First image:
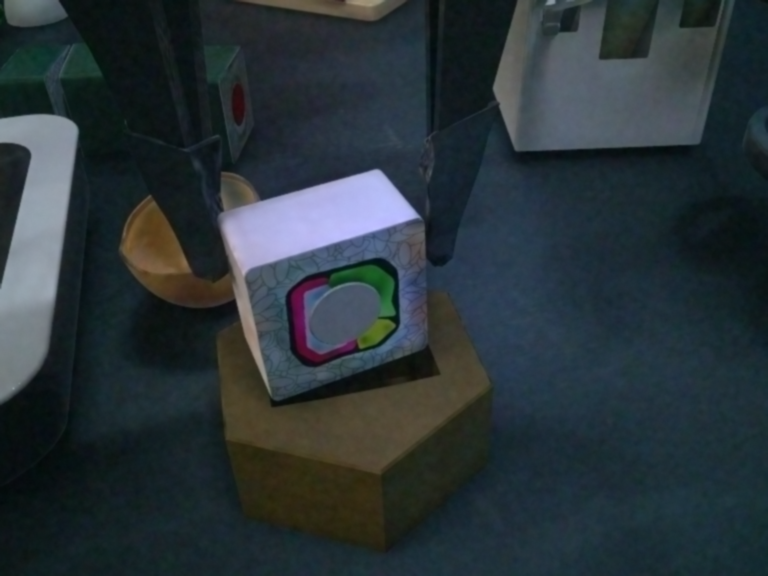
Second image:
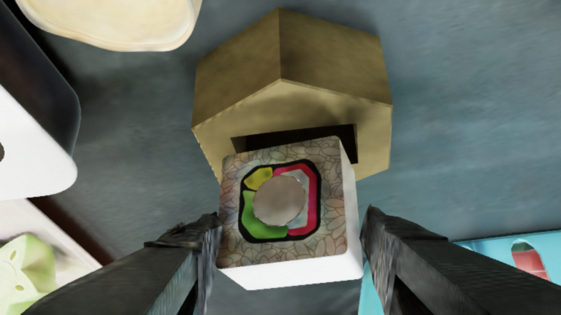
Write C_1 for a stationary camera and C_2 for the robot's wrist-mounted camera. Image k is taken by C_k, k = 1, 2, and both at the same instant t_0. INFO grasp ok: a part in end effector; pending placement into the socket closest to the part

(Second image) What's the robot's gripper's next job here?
Turn the part 10° clockwise, as seen from its tail end. Shift the part 2.5 mm right. Then guide it straight in.
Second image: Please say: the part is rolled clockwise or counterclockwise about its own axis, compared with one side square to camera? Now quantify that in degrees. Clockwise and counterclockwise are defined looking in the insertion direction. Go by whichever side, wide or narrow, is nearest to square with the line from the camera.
counterclockwise, 18°
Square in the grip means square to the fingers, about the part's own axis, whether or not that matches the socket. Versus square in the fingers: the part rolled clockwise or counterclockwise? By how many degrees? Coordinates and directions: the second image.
counterclockwise, 21°
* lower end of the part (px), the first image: (335, 344)
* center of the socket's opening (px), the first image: (347, 356)
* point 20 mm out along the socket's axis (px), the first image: (342, 290)
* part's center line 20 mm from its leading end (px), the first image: (326, 277)
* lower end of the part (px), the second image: (289, 162)
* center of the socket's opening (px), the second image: (297, 151)
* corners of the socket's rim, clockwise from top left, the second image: (229, 136), (356, 122), (358, 163), (245, 175)
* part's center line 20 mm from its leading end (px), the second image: (290, 220)
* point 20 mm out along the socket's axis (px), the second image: (300, 206)
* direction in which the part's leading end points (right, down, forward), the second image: [0.00, -0.86, 0.52]
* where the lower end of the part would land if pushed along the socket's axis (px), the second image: (289, 151)
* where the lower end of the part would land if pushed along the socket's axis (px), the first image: (337, 357)
